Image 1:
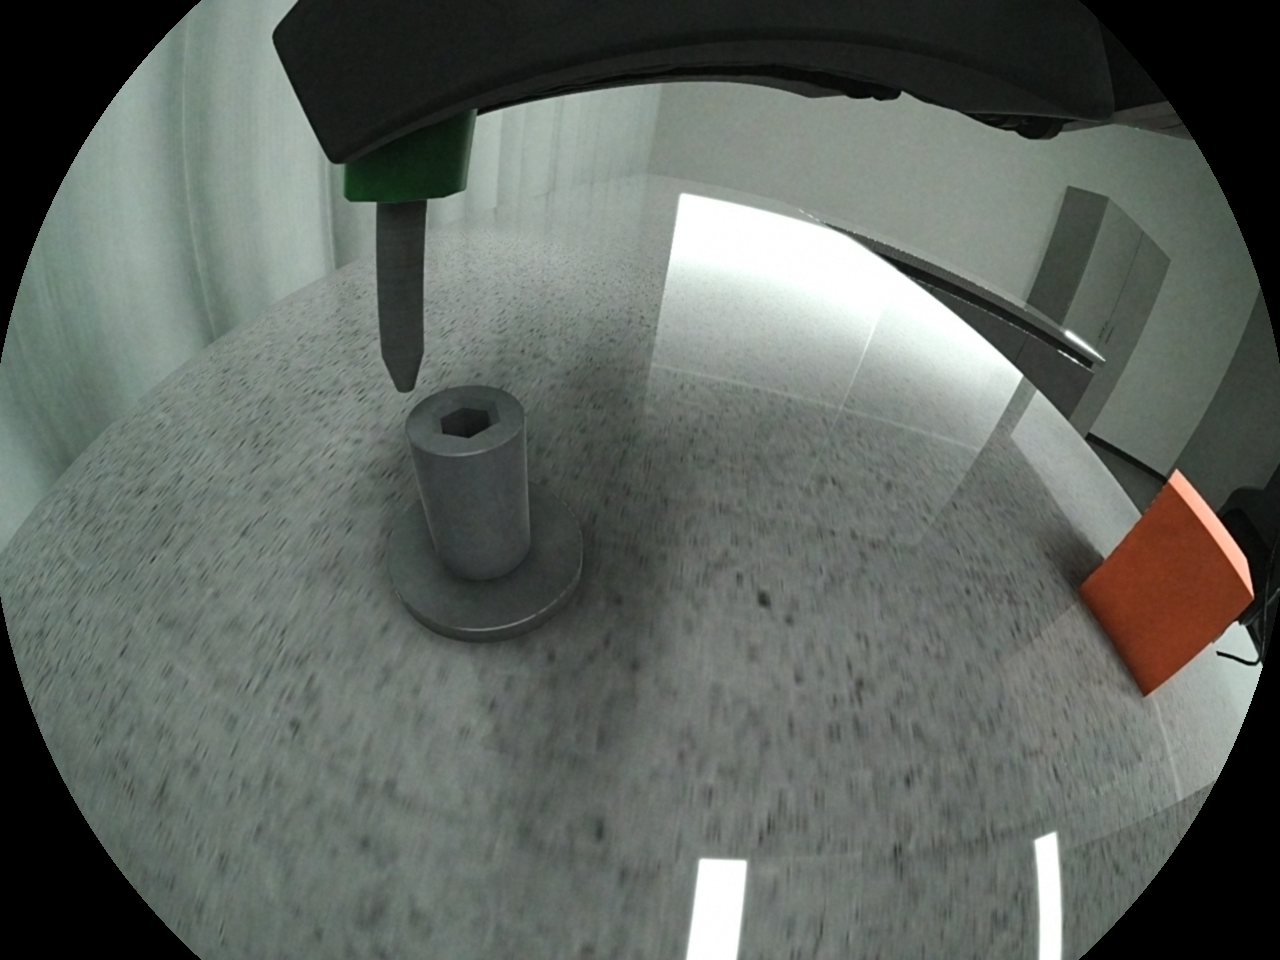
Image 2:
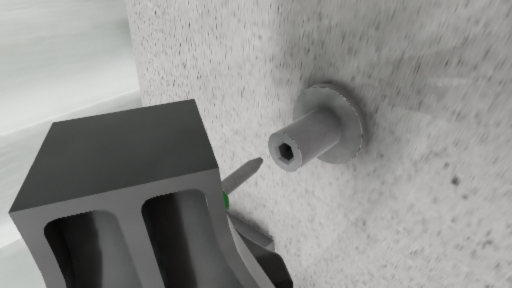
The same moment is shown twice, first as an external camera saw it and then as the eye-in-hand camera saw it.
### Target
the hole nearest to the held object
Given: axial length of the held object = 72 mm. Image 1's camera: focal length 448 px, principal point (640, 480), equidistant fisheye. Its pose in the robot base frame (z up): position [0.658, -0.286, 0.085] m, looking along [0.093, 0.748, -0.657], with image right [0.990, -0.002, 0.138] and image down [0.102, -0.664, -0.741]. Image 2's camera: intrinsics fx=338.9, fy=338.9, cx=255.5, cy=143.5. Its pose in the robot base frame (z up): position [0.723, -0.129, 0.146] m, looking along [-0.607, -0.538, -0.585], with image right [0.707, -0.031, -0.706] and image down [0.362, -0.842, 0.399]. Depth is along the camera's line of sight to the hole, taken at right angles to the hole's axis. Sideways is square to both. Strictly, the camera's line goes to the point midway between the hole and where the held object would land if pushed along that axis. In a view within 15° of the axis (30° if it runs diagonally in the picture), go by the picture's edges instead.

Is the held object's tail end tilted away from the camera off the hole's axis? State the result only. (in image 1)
no

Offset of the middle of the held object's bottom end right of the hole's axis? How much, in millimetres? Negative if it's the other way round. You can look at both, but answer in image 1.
-9.6

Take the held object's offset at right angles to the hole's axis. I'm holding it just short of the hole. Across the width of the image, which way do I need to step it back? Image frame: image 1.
To the right.

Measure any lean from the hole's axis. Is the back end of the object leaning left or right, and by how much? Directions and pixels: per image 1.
Right, 4°
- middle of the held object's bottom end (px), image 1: (405, 388)
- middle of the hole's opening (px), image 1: (464, 415)
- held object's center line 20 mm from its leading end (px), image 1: (400, 273)
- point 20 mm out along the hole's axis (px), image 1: (456, 308)
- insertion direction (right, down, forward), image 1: [-0.14, 0.74, 0.66]
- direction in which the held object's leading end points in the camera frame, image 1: [-0.23, 0.70, 0.67]
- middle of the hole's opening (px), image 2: (283, 152)
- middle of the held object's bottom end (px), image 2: (261, 159)
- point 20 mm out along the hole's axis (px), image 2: (255, 170)
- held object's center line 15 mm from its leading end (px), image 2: (241, 174)
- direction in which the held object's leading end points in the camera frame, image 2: [0.63, -0.46, 0.62]
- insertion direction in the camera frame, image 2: [0.71, -0.40, 0.58]
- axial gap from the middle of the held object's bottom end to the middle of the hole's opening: 7.5 mm
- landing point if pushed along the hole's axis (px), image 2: (271, 153)
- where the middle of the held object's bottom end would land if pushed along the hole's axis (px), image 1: (412, 426)

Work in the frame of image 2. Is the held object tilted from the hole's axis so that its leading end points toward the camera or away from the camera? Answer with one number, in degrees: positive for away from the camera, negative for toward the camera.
+3

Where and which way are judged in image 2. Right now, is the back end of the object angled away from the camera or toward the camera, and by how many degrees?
Toward the camera, 3 degrees
